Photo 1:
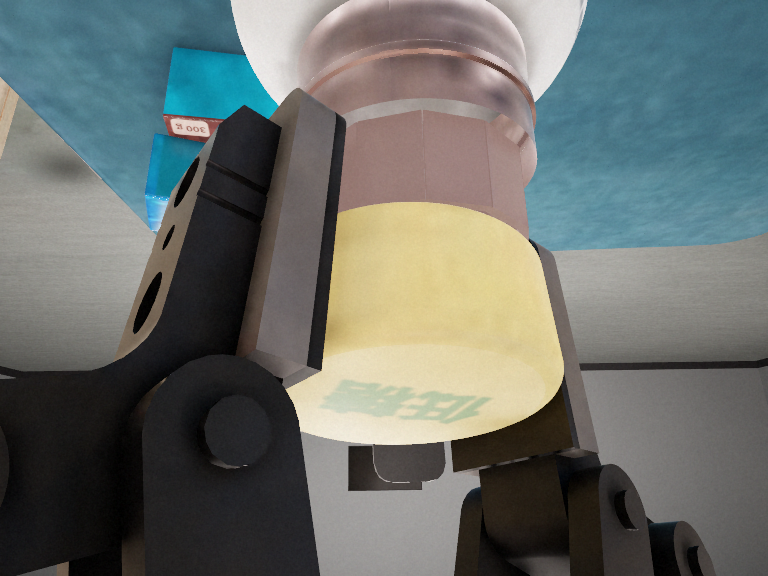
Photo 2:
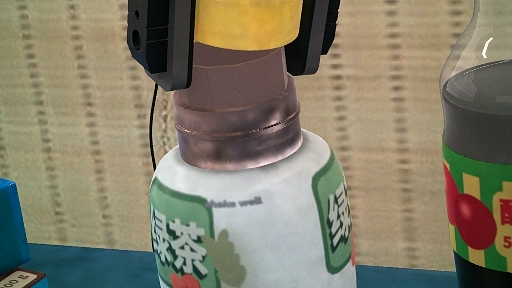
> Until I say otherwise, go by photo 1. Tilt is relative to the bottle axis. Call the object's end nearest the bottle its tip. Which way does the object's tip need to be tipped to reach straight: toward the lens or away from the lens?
Toward the lens, by 14°.

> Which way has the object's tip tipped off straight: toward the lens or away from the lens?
Away from the lens, by 14°.

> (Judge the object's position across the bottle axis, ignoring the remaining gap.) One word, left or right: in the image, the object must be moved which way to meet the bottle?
right

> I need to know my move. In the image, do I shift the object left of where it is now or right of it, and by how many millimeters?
Right of it, 2 mm

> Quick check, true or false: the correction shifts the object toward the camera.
False

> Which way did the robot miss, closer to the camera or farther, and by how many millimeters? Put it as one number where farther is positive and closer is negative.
-2 mm

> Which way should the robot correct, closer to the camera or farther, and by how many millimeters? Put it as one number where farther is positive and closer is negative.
+2 mm
